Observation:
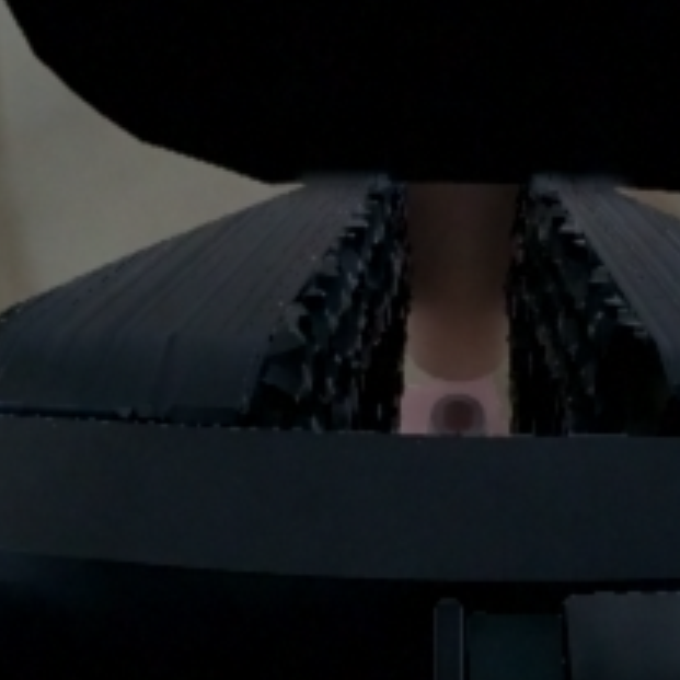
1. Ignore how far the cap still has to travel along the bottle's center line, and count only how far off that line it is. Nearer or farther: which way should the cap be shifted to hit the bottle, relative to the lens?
Nearer
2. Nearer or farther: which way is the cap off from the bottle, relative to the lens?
Farther
